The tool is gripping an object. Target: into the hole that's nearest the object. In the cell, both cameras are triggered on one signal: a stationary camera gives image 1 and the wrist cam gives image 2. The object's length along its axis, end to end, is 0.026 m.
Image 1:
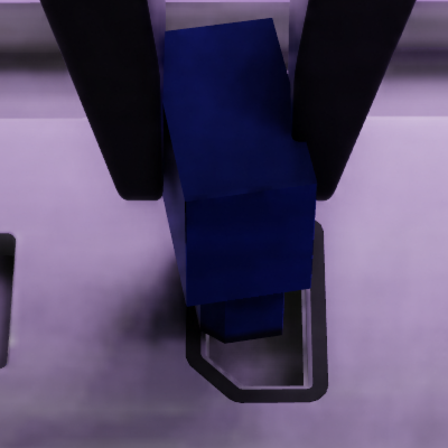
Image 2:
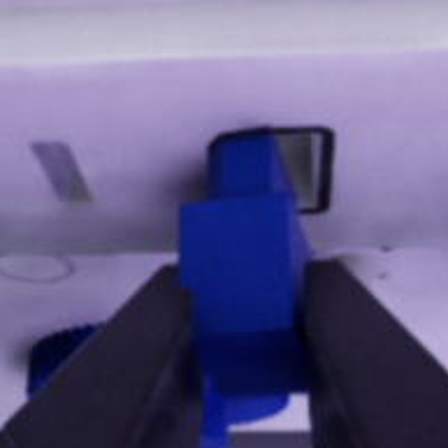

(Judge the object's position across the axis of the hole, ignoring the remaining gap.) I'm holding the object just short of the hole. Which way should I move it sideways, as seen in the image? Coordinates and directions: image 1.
Right.
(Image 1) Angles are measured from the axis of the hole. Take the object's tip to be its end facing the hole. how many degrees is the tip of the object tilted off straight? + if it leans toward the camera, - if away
+3°
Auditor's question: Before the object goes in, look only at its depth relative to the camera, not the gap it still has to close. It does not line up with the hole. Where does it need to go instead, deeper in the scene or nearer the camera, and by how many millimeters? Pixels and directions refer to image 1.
Nearer the camera, 3.2 mm
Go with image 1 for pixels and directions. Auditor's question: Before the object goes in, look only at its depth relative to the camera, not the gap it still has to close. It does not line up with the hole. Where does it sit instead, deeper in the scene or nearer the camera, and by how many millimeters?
Deeper in the scene, 3.2 mm
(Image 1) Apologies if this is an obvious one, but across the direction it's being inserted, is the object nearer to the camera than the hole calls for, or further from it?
further
